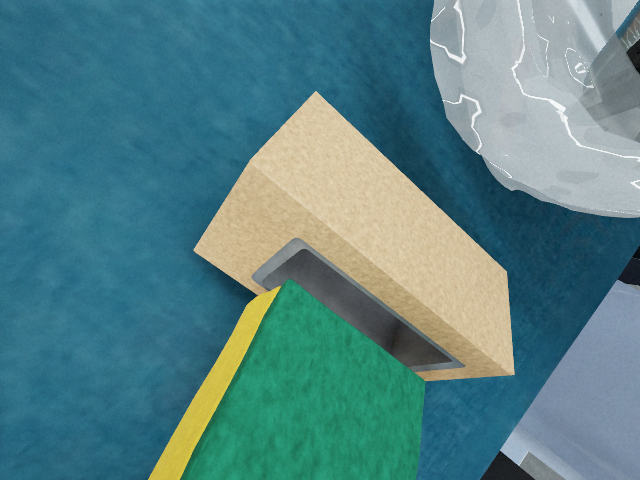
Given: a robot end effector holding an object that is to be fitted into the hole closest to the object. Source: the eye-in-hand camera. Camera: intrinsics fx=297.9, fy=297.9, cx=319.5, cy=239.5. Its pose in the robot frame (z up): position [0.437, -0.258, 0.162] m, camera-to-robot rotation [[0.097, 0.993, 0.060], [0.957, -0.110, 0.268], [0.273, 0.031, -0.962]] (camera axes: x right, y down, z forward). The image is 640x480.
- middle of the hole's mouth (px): (352, 320)
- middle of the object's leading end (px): (335, 337)
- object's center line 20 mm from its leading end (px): (319, 388)
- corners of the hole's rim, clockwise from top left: (258, 281), (305, 246), (454, 361), (384, 369)
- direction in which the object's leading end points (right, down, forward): [0.33, -0.69, 0.64]
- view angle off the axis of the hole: 62°
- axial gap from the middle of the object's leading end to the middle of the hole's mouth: 6 mm
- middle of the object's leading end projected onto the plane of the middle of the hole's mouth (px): (340, 323)
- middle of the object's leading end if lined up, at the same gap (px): (347, 334)
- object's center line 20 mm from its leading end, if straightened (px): (318, 388)
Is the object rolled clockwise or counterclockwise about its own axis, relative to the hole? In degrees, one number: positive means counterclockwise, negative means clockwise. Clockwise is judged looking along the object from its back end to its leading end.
-3
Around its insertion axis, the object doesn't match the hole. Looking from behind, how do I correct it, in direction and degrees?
Counter-clockwise by 3°
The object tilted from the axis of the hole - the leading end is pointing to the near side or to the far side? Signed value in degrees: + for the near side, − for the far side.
0
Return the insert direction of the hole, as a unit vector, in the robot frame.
[-0.61, 0.58, -0.54]
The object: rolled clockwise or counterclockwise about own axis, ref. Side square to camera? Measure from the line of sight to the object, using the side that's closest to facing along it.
clockwise
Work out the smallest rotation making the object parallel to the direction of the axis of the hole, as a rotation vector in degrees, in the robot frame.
[1, 0, 0]
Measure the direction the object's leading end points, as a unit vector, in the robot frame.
[-0.62, 0.57, -0.55]
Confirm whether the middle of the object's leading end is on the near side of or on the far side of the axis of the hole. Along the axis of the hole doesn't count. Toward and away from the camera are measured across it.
far side
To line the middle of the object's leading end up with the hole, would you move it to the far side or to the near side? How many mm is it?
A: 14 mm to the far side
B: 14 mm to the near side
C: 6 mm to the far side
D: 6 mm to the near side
D
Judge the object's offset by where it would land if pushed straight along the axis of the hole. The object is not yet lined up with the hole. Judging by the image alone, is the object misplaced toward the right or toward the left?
Toward the left
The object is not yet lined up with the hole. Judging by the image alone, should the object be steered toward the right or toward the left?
Toward the right
